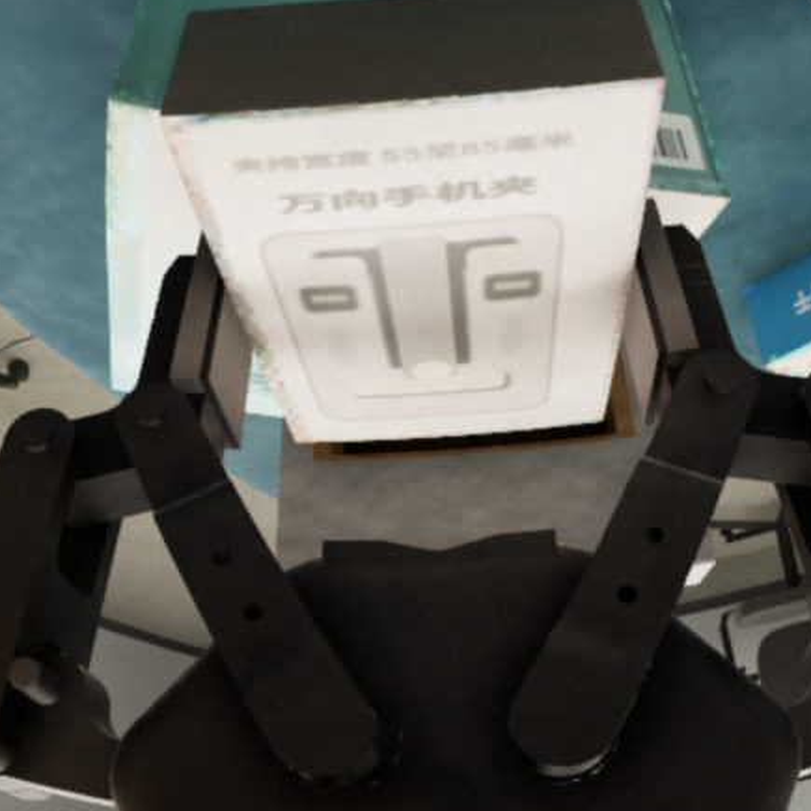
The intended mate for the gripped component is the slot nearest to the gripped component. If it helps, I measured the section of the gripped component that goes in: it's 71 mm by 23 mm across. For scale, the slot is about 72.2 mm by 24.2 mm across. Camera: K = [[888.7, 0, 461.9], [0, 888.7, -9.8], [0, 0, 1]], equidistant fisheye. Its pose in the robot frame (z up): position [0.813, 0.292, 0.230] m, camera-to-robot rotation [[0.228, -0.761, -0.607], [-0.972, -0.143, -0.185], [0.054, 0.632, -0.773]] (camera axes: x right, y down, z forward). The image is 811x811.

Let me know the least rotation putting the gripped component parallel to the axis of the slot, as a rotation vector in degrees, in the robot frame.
[0, -1, 0]

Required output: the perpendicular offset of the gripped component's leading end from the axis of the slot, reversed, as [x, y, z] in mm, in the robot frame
[1.4, -4.6, -5.8]

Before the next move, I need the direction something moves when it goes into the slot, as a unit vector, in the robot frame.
[-0.96, -0.29, 0.00]

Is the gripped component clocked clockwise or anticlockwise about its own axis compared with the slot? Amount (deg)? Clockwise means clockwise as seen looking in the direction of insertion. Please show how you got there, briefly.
Across its leading end, its midline runs from [297, 400] to [596, 378]
Matched to the slot, that would run from [297, 399] to [596, 379]
So it's rolled about 0°
Answer: 0 deg

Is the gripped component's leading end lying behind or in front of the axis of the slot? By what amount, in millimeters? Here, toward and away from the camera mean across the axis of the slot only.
In front, 5.3 mm

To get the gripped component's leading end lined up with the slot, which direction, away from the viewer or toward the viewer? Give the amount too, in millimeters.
Away, 5.3 mm

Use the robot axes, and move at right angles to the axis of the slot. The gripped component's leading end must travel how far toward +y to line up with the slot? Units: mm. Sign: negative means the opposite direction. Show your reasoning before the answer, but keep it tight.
Move to the right ≈ 5.4 mm, along [0.29, -0.95, -0.10]
Move away from the viewer ≈ 5.3 mm, along [-0.03, 0.09, -1.00]
y: 5.4 × -0.95 + 5.3 × 0.09 = -4.7 mm
Answer: -4.7

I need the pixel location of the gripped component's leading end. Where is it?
[446, 393]

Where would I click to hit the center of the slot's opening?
[470, 405]

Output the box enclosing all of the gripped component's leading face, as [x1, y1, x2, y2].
[295, 337, 603, 443]

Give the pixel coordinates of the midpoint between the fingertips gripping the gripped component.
[431, 245]

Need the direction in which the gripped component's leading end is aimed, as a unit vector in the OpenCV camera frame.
[0.06, 0.78, 0.62]

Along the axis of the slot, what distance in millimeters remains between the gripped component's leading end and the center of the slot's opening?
21.3 mm

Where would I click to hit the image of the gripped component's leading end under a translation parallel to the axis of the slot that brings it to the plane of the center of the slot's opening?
[453, 426]

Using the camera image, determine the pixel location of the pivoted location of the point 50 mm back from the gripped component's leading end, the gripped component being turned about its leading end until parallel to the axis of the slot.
[425, 284]
